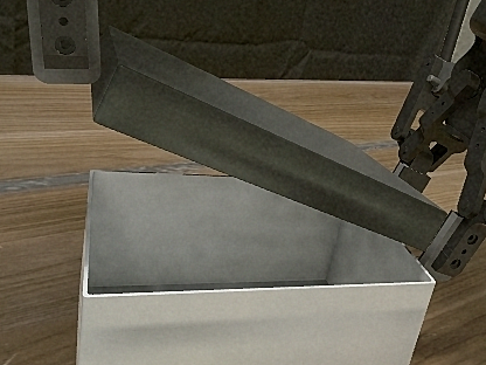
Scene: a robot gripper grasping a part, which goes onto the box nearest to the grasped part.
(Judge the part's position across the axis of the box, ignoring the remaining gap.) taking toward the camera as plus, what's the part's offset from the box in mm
-6.7 mm
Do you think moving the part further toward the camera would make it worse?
No
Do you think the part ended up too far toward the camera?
No
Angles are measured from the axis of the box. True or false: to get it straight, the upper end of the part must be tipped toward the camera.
True
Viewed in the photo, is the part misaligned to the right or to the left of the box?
Left
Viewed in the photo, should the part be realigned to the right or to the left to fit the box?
Right
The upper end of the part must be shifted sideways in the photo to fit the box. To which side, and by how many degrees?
Left, 17°
